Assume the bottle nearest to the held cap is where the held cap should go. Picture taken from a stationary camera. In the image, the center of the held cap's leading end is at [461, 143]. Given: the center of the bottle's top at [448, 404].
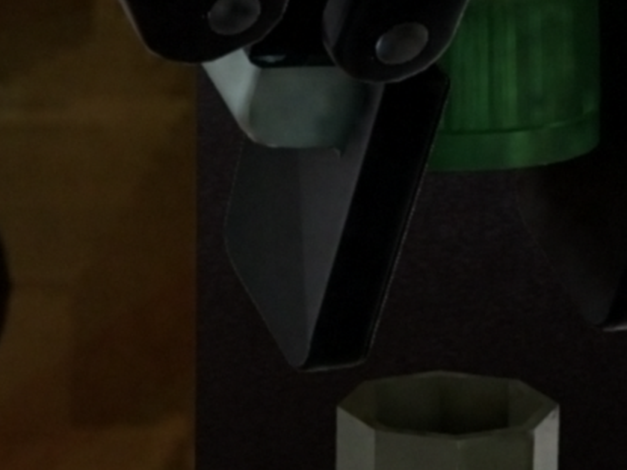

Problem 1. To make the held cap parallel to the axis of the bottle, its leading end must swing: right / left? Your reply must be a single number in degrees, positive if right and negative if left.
-2
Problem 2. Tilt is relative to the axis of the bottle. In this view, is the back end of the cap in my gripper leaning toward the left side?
Yes
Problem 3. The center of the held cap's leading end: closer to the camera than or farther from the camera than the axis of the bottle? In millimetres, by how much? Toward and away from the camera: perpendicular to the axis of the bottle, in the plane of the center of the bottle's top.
Farther, 0.6 mm
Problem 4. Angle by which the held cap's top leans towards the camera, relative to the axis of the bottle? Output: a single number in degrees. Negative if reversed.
-4
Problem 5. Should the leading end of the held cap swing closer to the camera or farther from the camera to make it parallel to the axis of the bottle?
Farther
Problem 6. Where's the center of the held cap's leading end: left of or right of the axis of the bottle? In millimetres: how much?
Right, 0.7 mm
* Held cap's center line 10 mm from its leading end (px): [460, 39]
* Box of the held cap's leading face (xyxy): [323, 116, 599, 171]
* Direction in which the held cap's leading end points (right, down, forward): [0.01, 0.97, 0.22]
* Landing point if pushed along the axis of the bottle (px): [455, 402]
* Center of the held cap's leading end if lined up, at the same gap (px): [453, 144]
